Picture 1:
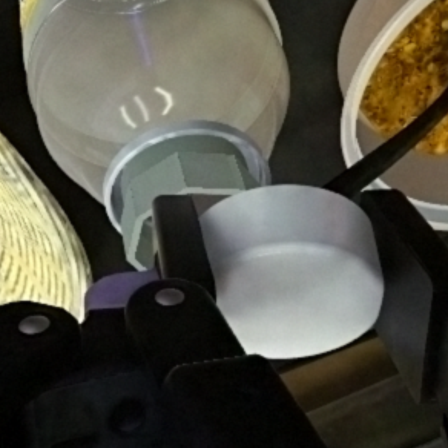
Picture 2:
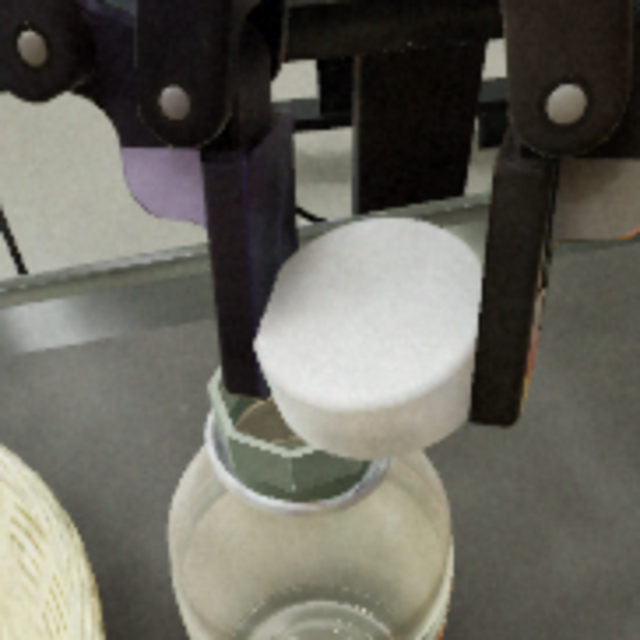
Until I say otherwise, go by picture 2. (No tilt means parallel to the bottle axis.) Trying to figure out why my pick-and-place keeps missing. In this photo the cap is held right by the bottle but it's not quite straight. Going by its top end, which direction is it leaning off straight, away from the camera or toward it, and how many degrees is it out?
Toward the camera, 4°

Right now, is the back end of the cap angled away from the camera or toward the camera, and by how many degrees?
Toward the camera, 4 degrees

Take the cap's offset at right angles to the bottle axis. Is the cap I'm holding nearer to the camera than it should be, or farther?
It's nearer than it should be.

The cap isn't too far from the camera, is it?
No, it isn't.

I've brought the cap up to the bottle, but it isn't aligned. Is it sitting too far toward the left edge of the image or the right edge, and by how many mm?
The right edge, 13.3 mm

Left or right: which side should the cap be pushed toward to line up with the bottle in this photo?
left

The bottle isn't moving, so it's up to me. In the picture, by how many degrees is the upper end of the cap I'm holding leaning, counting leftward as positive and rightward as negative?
10°
